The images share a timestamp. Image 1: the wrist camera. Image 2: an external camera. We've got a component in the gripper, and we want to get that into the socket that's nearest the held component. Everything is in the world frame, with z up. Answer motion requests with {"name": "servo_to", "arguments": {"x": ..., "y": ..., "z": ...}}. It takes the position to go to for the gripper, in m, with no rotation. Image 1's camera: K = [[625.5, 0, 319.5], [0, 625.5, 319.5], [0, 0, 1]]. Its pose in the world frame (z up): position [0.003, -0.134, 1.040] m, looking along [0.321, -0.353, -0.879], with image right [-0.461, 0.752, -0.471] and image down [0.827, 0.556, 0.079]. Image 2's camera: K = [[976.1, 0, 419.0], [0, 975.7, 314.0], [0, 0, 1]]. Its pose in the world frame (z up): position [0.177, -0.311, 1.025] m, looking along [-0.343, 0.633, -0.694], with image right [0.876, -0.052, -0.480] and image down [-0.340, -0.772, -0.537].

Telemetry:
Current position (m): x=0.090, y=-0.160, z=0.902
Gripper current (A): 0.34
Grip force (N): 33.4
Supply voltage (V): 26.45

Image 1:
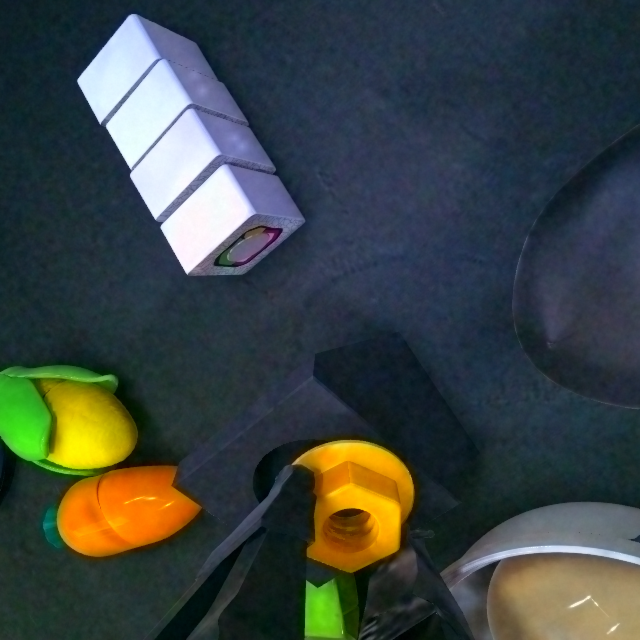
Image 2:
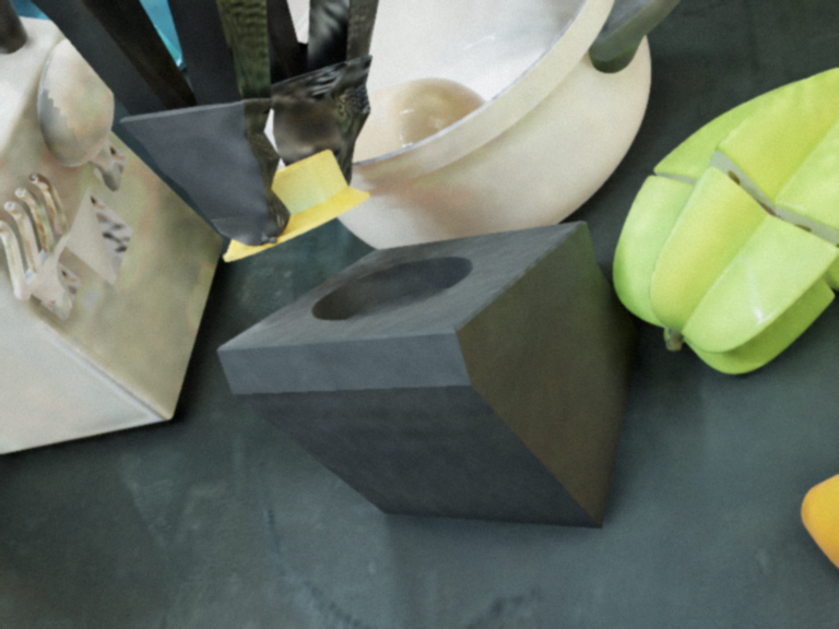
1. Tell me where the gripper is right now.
x=0.090, y=-0.160, z=0.902
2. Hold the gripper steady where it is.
{"name": "servo_to", "arguments": {"x": 0.090, "y": -0.160, "z": 0.902}}
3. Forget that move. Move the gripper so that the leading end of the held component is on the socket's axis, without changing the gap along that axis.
{"name": "servo_to", "arguments": {"x": 0.107, "y": -0.163, "z": 0.900}}
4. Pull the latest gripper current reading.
0.34 A
